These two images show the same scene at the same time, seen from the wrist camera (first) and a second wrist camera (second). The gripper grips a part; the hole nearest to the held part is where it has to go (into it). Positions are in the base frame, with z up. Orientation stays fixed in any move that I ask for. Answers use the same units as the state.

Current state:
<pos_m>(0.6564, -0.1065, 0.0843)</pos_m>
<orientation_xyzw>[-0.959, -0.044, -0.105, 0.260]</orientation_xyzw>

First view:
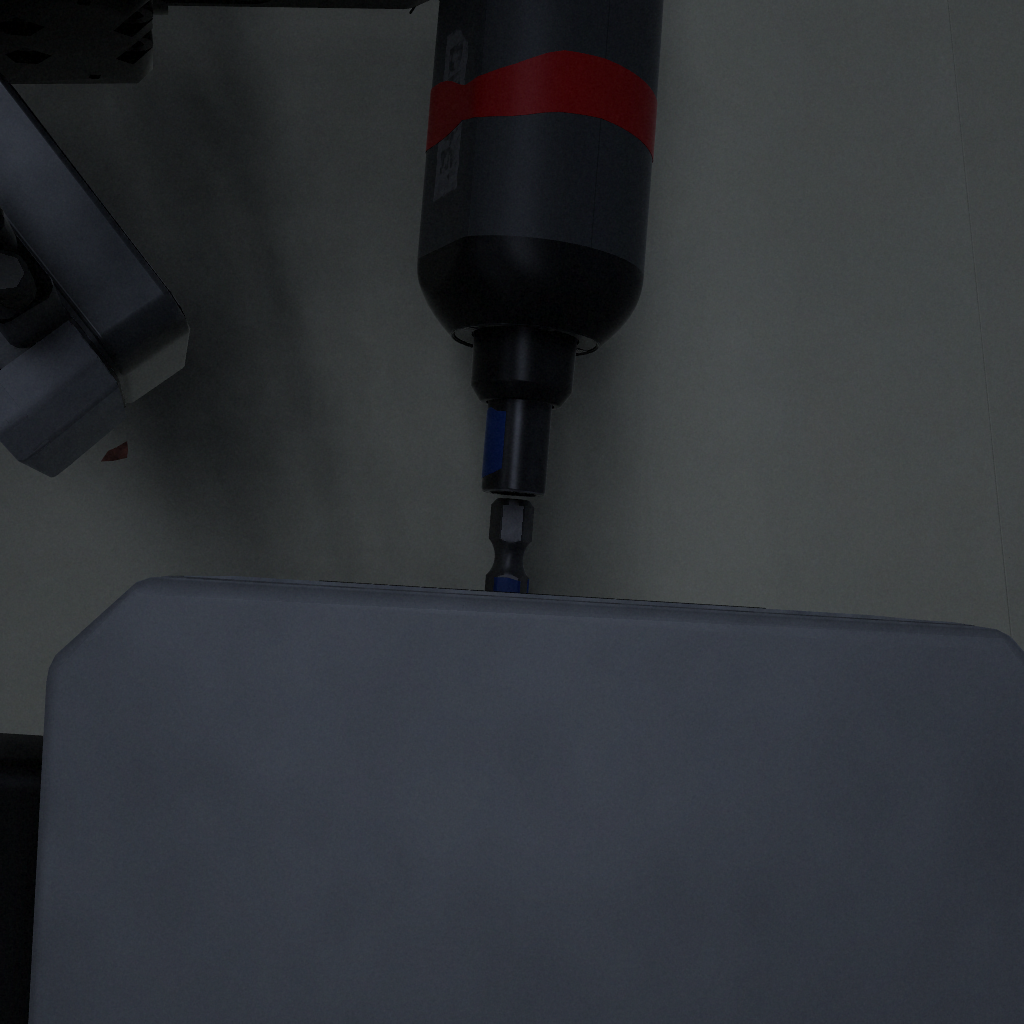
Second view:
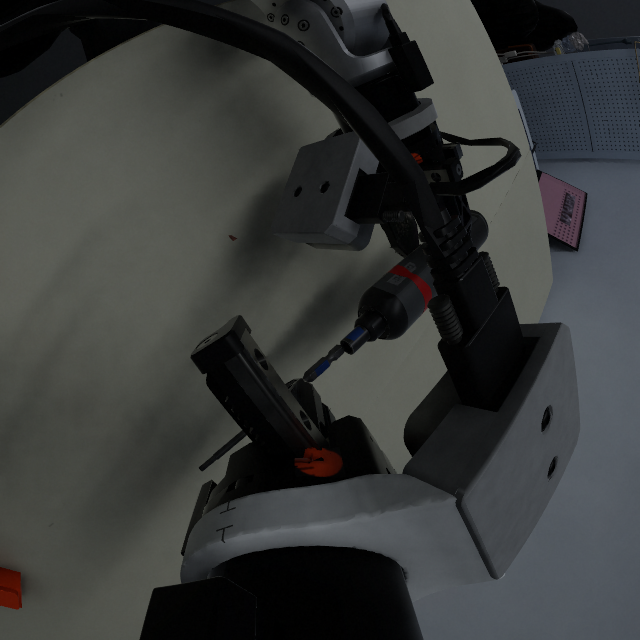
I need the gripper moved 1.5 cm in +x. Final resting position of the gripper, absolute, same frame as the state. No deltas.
(0.6714, -0.1065, 0.0843)

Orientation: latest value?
[-0.959, -0.044, -0.105, 0.260]
